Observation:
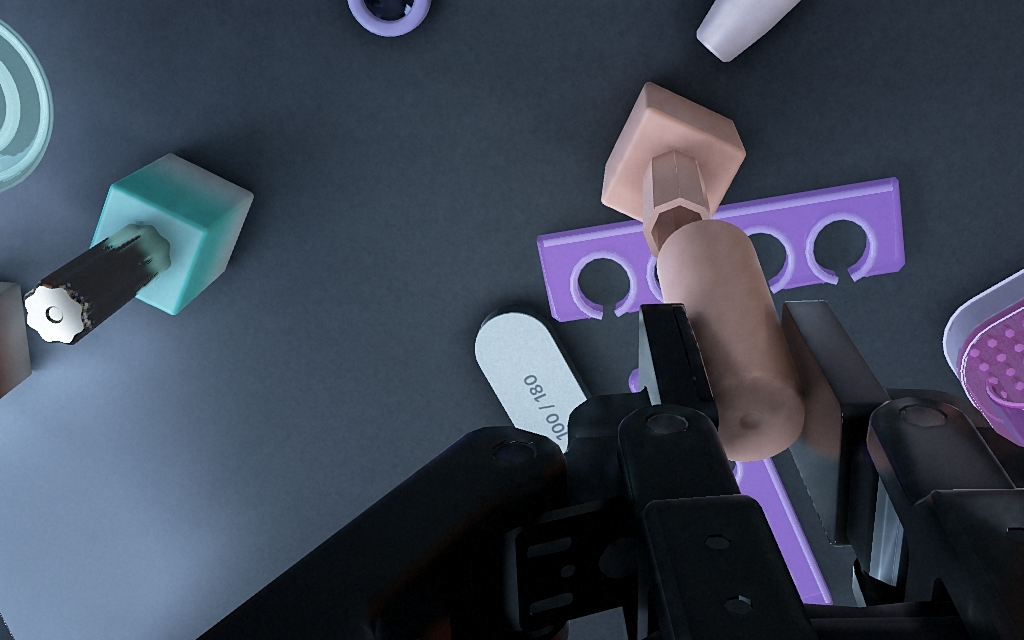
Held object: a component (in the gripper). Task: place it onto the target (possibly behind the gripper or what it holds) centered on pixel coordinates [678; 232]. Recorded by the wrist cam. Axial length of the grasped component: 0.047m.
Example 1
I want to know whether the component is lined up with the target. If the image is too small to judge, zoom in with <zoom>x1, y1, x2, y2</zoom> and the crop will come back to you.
<zoom>560, 130, 830, 400</zoom>
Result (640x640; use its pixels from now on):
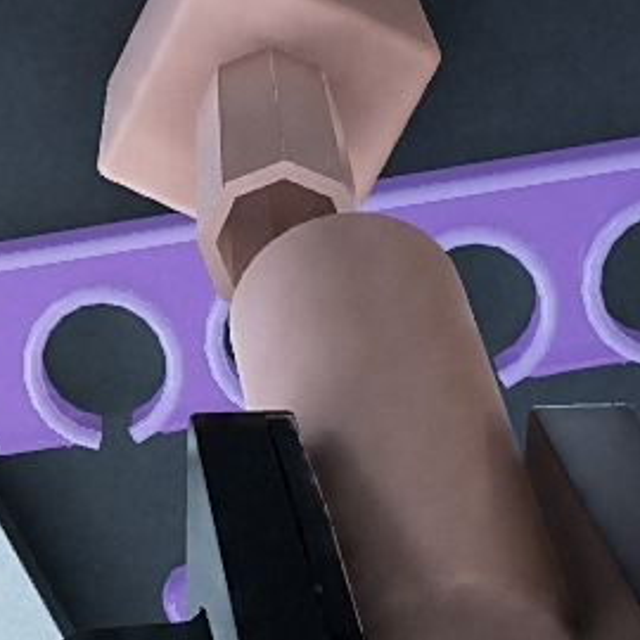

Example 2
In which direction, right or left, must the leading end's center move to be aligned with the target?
Left

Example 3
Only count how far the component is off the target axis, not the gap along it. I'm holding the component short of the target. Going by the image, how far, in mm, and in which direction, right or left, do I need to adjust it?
4 mm, left

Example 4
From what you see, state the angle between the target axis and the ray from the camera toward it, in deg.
17°

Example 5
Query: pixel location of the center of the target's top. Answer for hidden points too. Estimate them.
[281, 242]

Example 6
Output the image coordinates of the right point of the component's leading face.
[463, 294]

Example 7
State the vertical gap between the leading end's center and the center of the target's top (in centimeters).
1.4 cm

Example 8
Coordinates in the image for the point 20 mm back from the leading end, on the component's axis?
[386, 455]

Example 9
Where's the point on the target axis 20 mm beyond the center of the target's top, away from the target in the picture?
[290, 319]

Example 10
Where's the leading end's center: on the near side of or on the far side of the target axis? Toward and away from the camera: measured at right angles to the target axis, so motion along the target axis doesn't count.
Far side

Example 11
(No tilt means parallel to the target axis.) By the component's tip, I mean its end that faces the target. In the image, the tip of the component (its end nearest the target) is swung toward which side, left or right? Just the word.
left

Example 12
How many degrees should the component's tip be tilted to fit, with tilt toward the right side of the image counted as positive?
3°

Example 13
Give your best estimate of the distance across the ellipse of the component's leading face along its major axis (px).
237 px

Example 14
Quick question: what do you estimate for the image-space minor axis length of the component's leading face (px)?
199 px

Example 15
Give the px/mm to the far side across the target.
11.7

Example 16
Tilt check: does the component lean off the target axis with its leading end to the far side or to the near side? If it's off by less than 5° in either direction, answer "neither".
Near side

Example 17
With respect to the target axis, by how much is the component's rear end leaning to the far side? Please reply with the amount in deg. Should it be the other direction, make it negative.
12

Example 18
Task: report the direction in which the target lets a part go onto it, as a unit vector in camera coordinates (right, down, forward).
[0.11, -0.36, 0.93]

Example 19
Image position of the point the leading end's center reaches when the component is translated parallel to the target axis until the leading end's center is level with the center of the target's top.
[336, 264]

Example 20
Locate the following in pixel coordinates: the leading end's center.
[346, 316]

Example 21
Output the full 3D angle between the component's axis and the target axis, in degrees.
12°
